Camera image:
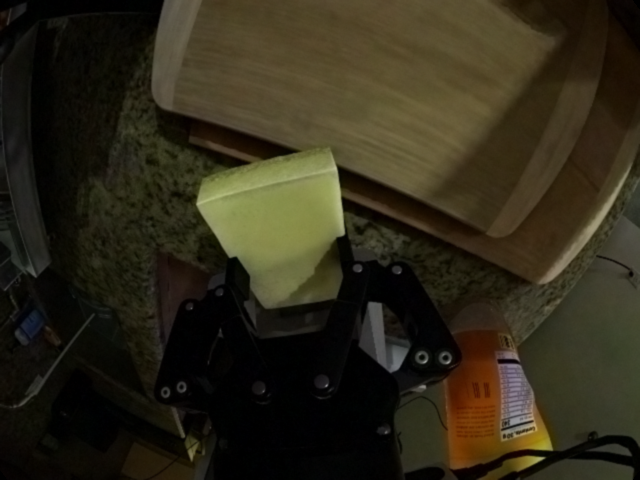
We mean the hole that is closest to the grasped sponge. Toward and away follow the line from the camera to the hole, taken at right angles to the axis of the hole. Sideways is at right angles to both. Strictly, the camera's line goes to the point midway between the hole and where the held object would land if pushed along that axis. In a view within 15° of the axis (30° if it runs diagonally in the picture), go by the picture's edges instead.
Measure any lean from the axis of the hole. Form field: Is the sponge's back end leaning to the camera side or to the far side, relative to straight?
The back end leans 3.3° to the camera side.

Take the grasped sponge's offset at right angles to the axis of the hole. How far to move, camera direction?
3.2 mm away from the camera.

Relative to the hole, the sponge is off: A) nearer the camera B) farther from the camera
A

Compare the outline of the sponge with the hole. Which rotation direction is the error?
Counterclockwise

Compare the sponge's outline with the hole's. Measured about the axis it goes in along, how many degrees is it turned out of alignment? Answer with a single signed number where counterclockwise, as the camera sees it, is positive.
+3.4 degrees

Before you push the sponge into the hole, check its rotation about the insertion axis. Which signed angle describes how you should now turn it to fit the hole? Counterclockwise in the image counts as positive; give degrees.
-3.4°

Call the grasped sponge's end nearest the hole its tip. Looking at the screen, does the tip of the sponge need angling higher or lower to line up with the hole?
Higher

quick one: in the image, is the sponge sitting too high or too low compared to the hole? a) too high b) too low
a

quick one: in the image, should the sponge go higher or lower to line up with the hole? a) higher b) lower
b
